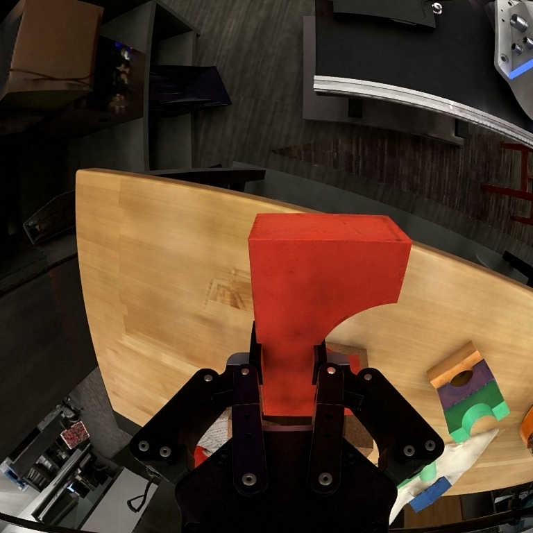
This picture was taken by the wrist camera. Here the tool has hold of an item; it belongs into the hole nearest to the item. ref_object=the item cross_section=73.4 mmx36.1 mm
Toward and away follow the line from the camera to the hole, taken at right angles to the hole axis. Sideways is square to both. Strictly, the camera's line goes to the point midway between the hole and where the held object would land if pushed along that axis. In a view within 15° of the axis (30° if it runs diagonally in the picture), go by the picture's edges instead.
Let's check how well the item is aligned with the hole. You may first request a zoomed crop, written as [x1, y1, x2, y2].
[223, 220, 533, 530]
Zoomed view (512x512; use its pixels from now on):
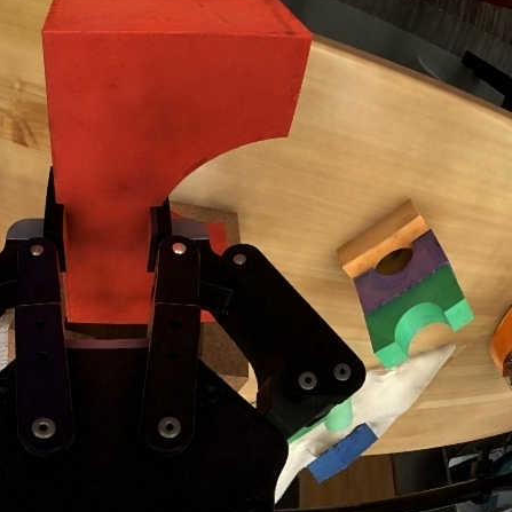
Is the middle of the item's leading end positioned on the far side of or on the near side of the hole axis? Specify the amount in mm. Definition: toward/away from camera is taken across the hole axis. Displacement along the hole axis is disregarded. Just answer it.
0 mm
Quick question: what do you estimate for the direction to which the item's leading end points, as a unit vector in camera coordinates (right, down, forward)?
[0.04, 0.87, 0.49]
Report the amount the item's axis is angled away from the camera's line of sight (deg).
32°
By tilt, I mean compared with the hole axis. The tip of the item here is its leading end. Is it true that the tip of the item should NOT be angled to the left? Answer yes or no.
no
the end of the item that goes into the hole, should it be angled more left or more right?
left
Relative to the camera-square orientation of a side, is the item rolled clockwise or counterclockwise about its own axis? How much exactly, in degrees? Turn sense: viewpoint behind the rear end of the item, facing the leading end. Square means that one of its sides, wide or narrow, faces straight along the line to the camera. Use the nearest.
counterclockwise, 9°
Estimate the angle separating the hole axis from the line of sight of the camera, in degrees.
38°
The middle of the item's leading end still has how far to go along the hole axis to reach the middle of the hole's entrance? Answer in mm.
20 mm
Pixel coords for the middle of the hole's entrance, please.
x=135, y=316
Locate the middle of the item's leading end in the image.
x=143, y=293
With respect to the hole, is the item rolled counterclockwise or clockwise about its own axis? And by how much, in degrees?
counterclockwise, 10°
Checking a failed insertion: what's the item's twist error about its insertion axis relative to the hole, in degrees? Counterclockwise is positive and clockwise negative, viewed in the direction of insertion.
10°
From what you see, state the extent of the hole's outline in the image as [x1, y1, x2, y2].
[56, 276, 204, 357]
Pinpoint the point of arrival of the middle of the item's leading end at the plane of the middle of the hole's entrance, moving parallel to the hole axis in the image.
x=135, y=316
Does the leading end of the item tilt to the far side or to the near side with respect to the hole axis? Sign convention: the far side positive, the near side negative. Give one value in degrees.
10
